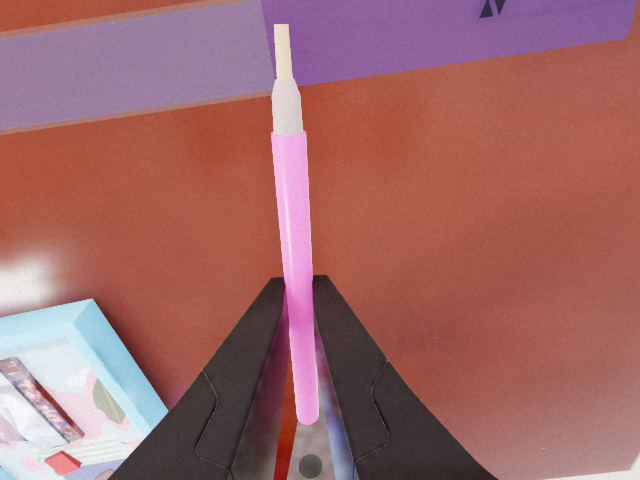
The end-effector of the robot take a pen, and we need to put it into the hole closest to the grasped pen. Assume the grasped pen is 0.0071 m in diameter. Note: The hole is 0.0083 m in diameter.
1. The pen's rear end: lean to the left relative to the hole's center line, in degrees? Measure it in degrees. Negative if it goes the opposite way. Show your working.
Leading end at (307, 414)
50 mm back along its center line: (299, 287)
If it were straight, that would be at (302, 289)
The difference has a component of 2.8 px to the left
At about 3.92 px/mm, that's 2.8 / 3.92 = 0.7 mm
Its rear end leans asin(0.7 / 50) = 1° that way, so its leading end points to the right
=> 1

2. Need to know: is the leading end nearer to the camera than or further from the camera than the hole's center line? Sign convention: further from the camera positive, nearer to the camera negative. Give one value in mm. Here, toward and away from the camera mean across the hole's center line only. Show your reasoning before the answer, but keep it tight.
Leading end at (307, 414), hole at (310, 466)
Gap along the axis ≈ 24.8 mm
Pushed straight in, it lands at (309, 458)
Its miss has a component of 7.6 px further from the camera
Scale that way ≈ 2.91 px/mm
Offset = 7.6 / 2.91 = 2.6 mm
=> 2.6

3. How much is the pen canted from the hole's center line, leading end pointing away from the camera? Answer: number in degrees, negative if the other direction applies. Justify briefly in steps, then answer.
If it were straight, the pen would be seen about 35° from end-on
It's seen about 36° from end-on
Its rear end leans 36 - 35 = 1° further from the camera, so its leading end points nearer to the camera
=> -1
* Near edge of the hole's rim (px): (311, 478)
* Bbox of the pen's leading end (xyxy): [296, 404, 319, 424]
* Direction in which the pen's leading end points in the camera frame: [0.03, 0.88, 0.47]
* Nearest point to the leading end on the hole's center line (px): (308, 421)
